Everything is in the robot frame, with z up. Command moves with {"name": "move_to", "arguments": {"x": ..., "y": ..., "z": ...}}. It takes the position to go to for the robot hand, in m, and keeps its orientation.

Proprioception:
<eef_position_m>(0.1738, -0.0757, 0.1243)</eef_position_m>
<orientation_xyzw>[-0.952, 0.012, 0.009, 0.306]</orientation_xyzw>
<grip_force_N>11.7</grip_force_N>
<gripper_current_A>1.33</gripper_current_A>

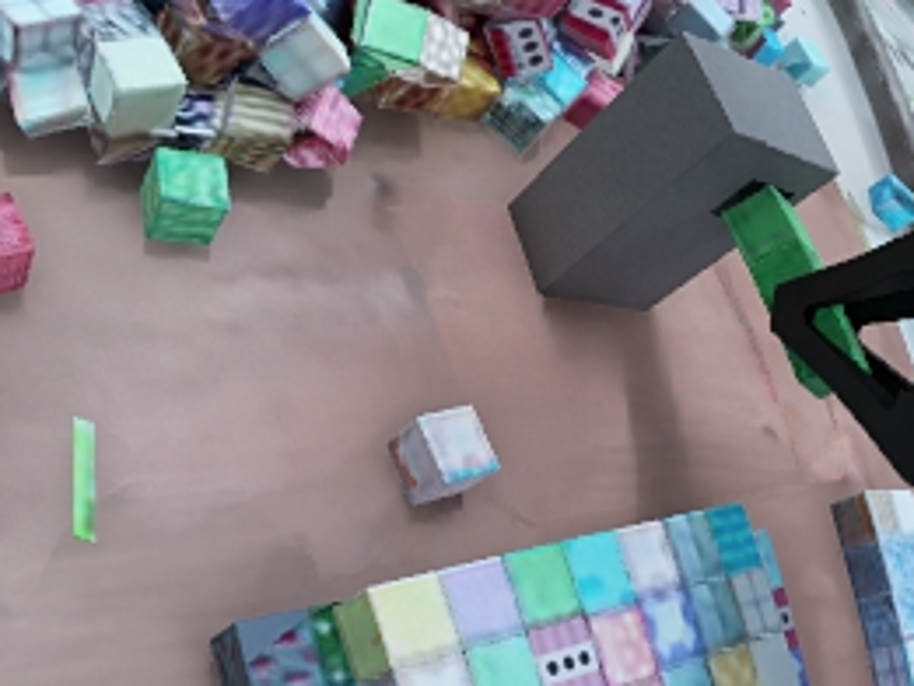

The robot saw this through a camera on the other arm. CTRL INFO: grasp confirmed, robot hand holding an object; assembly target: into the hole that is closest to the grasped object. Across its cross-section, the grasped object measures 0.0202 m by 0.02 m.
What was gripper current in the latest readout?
1.33 A
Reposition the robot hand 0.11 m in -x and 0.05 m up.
{"name": "move_to", "arguments": {"x": 0.0638, "y": -0.0757, "z": 0.1743}}
